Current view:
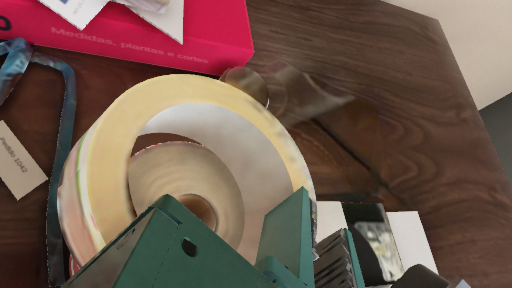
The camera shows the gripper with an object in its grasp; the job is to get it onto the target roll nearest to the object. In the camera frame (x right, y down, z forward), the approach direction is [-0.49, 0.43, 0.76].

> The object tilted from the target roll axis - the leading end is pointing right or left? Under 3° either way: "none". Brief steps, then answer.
Leading end at [177, 204]
30 mm back along its center line: [210, 187]
If it were straight, that would be at [201, 182]
The difference has a component of 9.8 px right
At about 2.12 px/mm, that's 9.8 / 2.12 = 4.6 mm
Its rear end leans asin(4.6 / 30) = 9° that way, so its leading end points left
=> Left

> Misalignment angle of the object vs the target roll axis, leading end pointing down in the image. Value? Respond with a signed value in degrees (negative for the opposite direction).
-3

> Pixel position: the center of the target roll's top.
[193, 216]

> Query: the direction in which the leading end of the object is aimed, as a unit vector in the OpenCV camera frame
[-0.61, 0.35, 0.71]

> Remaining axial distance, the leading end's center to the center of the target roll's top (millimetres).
16.3 mm

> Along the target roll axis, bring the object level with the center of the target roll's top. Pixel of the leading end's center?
[167, 214]

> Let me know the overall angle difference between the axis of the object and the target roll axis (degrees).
9
